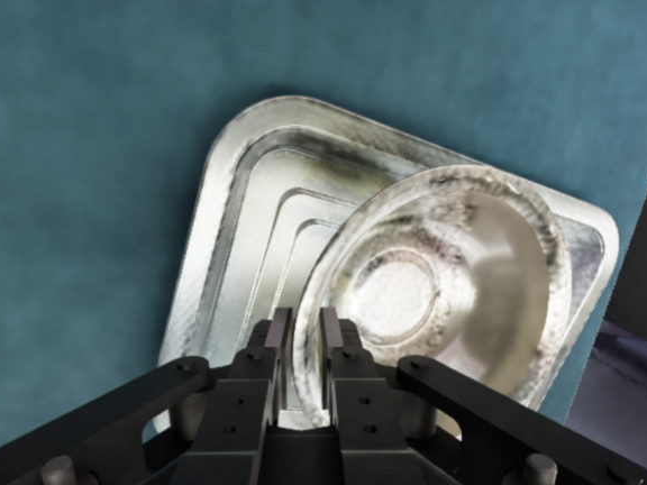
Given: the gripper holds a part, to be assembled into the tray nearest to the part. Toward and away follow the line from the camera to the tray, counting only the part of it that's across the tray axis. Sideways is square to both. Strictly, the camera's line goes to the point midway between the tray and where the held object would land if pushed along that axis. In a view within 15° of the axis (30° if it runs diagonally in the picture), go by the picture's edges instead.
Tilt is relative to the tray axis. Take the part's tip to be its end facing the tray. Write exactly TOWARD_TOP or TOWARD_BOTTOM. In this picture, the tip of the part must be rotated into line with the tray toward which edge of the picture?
TOWARD_TOP
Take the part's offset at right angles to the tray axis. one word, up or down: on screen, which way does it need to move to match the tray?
down
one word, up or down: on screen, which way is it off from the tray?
up
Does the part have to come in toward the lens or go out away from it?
out
